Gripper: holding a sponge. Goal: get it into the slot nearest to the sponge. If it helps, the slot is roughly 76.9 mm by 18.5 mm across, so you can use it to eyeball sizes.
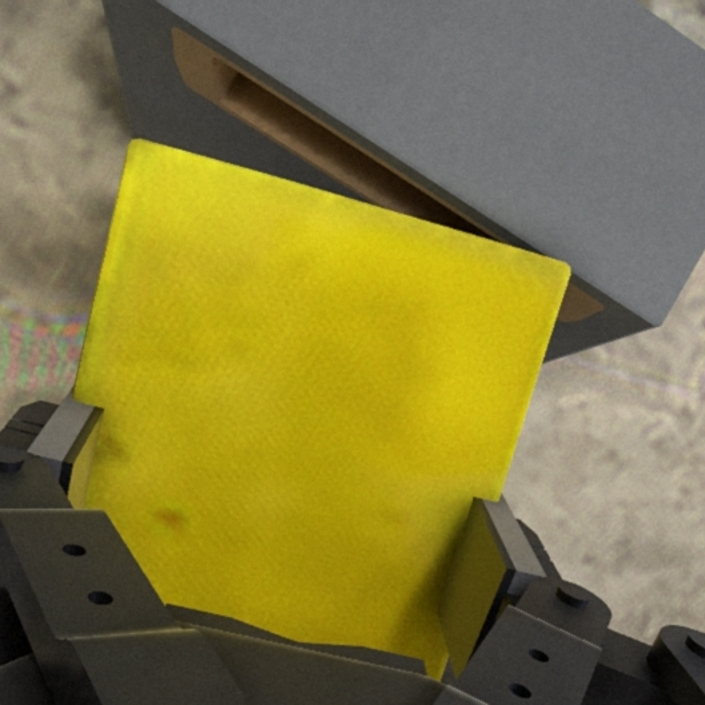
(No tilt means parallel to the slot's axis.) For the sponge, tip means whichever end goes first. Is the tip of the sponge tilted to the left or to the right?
The tip is tilted to the left.
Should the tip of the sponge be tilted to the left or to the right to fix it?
The tip should be tilted to the right.
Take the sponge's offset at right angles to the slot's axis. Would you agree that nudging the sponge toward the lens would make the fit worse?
Yes
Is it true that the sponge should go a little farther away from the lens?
Yes
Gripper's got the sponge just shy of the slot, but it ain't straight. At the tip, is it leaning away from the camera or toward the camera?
Toward
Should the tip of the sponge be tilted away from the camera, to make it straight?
Yes
